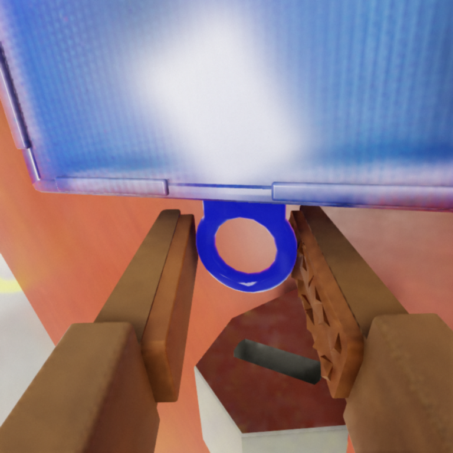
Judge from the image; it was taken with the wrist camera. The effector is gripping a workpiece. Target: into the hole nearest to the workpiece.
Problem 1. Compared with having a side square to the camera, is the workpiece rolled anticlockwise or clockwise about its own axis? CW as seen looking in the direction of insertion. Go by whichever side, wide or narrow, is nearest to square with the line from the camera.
Clockwise
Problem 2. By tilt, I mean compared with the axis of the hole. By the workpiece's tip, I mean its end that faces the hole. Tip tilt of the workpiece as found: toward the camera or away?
As found, the tip is tilted 3° away from the camera.
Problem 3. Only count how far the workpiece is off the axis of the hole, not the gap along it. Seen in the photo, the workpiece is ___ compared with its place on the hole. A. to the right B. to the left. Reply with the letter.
B
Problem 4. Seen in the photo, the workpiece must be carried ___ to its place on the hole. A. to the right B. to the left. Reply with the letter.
A
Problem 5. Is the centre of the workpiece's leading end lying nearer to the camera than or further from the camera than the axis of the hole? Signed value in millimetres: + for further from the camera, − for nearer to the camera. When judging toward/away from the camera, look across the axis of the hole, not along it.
-13
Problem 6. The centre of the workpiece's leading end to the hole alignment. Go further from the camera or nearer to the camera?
Further
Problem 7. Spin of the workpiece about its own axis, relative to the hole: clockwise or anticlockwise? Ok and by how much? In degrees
Anticlockwise, 9°
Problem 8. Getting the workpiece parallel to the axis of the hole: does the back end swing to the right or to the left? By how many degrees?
Left, 1°
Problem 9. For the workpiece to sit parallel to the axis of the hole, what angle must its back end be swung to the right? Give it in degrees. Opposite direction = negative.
-1
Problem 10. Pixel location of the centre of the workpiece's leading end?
(245, 290)
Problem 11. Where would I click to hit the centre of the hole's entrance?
(276, 359)
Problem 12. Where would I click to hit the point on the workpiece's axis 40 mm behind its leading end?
(239, 84)
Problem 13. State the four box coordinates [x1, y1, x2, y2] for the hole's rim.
[233, 338, 322, 384]
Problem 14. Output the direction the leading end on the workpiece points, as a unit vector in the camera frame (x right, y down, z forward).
[0.05, 0.92, 0.38]
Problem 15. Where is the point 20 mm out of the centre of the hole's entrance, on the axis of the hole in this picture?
(275, 300)
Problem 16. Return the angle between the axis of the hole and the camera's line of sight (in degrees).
46°
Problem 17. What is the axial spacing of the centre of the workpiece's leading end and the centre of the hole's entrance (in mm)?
31 mm
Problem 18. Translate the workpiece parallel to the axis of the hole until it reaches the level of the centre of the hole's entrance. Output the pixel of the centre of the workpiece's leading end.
(250, 398)
